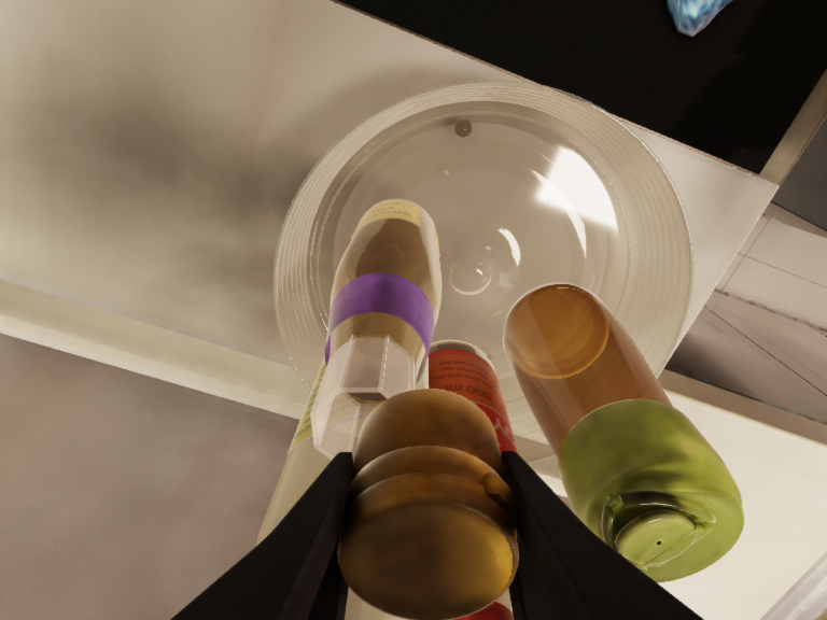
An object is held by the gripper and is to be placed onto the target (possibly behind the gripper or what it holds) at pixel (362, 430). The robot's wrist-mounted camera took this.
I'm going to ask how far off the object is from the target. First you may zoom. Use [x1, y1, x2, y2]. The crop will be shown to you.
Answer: [190, 230, 580, 620]
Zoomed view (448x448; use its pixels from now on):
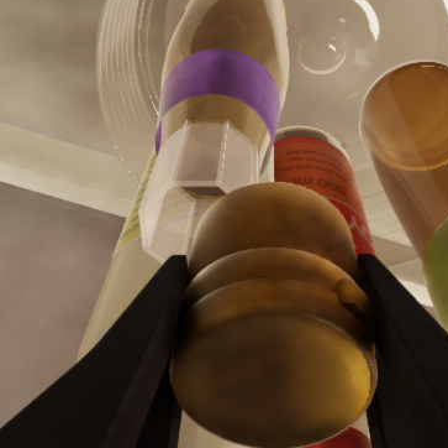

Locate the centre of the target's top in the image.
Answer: (198, 230)

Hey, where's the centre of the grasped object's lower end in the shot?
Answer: (272, 247)

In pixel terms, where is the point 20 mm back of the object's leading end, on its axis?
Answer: (273, 320)

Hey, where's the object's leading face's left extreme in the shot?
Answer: (193, 240)

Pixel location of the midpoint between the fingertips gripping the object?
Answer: (271, 278)

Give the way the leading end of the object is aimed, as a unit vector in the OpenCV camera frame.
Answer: [0.03, -0.41, 0.91]

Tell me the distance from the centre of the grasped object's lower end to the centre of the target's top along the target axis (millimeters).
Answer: 7.9

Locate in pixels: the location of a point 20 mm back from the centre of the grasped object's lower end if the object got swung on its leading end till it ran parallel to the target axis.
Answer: (274, 320)

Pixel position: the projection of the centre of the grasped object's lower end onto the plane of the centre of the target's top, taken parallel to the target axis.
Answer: (272, 224)

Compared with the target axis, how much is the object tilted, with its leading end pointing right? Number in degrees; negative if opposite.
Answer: 1

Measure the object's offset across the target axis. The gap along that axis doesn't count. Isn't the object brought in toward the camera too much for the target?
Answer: Yes

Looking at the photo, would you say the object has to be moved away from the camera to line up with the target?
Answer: Yes
